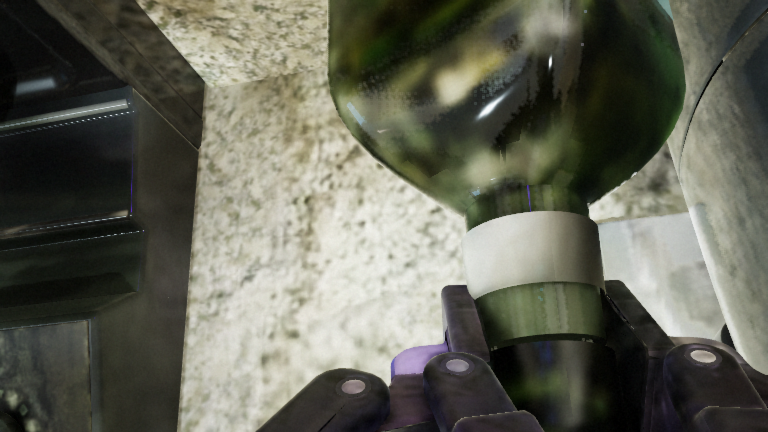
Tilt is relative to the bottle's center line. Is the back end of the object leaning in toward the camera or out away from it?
toward

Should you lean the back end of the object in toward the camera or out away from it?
away
